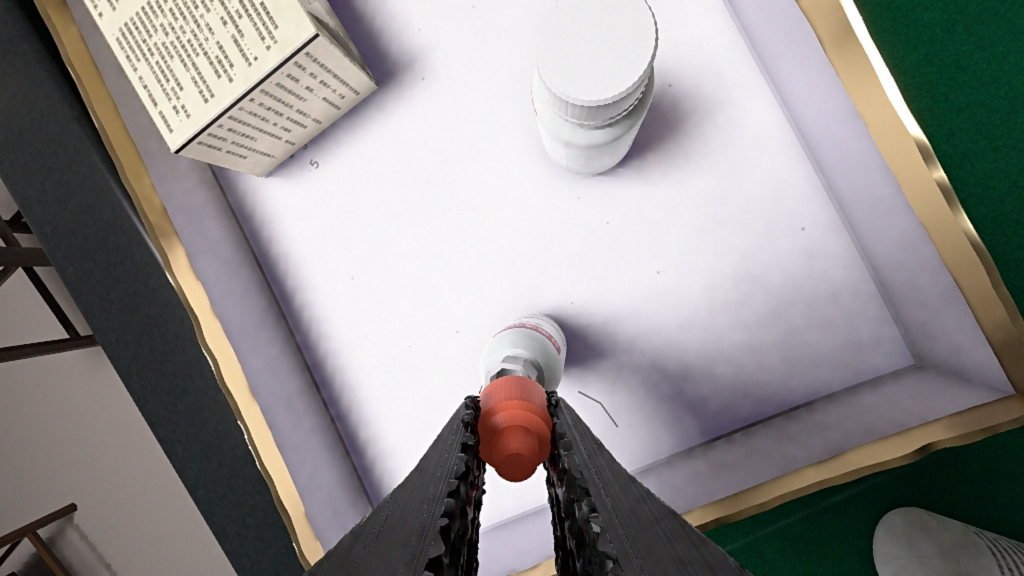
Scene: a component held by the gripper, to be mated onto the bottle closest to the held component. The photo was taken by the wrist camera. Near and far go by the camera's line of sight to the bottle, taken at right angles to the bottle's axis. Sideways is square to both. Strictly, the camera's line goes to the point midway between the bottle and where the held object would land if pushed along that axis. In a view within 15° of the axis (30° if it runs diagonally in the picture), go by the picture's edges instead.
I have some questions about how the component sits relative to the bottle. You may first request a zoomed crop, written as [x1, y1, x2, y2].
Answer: [420, 330, 590, 500]
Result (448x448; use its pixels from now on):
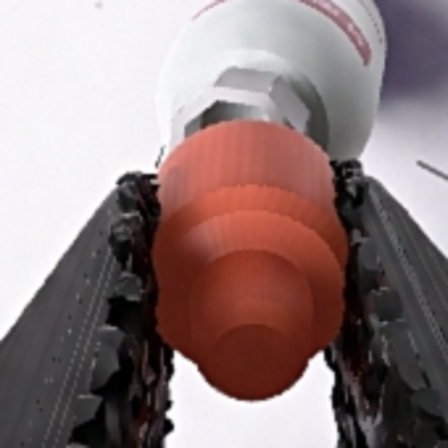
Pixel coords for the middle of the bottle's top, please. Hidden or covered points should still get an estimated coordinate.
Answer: (233, 155)
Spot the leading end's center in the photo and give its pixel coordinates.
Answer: (247, 211)
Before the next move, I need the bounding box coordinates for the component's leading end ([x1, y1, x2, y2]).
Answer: [145, 117, 348, 301]
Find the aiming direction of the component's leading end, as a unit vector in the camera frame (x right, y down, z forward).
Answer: [-0.02, -0.22, 0.98]
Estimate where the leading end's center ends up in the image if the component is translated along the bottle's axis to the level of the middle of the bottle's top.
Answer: (260, 179)
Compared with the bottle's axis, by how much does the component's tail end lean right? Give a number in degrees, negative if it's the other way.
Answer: 13
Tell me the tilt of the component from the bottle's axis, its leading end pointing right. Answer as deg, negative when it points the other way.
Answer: -13
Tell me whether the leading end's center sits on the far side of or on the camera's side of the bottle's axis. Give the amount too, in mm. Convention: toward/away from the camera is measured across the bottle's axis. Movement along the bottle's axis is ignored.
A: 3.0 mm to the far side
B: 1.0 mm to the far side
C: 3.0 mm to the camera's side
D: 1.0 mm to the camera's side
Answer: B
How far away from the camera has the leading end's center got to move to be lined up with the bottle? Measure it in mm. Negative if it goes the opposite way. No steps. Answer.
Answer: -1.0
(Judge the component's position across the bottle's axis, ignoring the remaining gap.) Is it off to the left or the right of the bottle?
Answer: right
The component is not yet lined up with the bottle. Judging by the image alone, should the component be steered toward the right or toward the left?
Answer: Toward the left
